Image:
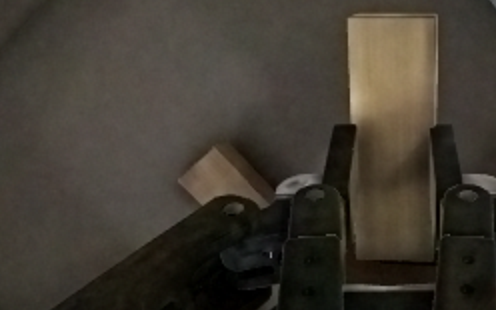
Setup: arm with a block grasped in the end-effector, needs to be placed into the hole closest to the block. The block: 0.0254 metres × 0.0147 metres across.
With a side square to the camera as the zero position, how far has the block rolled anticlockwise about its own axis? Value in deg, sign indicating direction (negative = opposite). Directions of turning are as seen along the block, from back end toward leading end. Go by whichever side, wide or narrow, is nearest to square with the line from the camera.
-6
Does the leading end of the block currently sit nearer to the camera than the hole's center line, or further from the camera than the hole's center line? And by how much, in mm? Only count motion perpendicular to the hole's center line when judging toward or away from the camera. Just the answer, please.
Nearer, 5.2 mm
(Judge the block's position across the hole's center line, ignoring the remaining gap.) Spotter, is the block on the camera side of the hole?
Yes
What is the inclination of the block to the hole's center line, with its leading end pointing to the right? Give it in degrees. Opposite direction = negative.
+1
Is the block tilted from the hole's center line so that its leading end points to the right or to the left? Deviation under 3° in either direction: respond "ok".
ok
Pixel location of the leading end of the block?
(396, 251)
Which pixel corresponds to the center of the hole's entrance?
(414, 254)
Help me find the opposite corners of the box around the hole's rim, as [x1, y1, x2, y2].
[371, 242, 454, 267]
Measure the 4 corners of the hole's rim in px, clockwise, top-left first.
(379, 242), (454, 246), (451, 267), (371, 262)
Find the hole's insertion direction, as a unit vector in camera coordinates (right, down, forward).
[0.00, 0.94, 0.34]
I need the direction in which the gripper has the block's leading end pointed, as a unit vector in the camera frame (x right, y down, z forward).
[0.01, 0.94, 0.33]
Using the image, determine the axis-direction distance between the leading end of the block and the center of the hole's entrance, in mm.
3.4 mm
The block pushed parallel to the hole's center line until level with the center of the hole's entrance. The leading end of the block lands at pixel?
(396, 260)
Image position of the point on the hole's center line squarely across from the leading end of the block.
(414, 245)
